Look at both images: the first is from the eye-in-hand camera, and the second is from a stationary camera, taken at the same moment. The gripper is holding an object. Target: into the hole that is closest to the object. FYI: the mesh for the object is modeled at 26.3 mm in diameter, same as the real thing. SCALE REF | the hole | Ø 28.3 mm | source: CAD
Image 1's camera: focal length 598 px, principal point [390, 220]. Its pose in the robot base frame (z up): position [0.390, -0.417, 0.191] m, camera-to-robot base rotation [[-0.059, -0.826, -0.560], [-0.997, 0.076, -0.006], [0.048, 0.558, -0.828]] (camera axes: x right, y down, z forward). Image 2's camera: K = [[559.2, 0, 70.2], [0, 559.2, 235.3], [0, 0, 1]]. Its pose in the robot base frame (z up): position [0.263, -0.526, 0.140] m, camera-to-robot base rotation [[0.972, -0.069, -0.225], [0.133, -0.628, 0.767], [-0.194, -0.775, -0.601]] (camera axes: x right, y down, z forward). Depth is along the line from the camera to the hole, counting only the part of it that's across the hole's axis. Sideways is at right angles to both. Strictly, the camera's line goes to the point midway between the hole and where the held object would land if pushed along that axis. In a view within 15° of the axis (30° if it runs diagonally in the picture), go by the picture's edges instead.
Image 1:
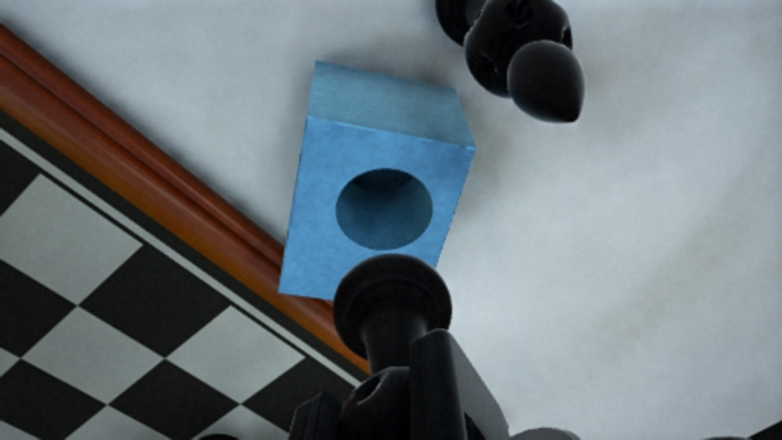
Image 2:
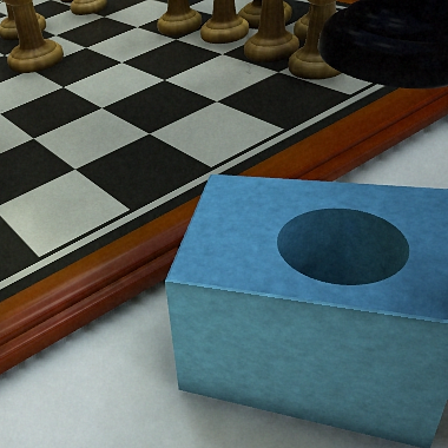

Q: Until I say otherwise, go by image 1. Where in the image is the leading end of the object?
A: [391, 303]
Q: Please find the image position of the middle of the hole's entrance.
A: [384, 211]
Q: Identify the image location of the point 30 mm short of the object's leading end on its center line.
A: [398, 389]
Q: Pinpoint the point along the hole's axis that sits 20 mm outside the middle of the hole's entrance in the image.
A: [387, 252]
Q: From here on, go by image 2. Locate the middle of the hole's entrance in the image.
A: [340, 243]
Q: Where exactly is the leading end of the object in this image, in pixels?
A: [389, 60]
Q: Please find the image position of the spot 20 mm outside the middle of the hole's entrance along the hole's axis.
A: [349, 172]
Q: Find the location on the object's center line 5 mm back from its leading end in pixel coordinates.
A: [399, 33]
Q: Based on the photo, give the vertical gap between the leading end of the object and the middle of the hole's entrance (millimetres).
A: 44.5 mm
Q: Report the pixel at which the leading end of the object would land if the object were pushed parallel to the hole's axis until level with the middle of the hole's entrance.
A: [361, 243]
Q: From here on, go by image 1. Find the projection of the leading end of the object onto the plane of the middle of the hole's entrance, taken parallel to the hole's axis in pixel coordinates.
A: [384, 198]
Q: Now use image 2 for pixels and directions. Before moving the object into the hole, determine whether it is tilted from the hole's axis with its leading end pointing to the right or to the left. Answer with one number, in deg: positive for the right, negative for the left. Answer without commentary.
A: -11
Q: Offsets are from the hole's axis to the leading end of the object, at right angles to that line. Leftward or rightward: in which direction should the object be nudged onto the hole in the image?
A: Leftward
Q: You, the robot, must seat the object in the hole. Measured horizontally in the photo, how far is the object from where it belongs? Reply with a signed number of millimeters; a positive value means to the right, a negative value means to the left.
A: +4.3 mm
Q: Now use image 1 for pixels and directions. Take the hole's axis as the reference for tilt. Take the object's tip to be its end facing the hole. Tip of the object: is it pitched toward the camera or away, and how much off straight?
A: Away, 11°
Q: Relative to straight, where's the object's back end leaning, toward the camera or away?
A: It's leaning toward the camera.
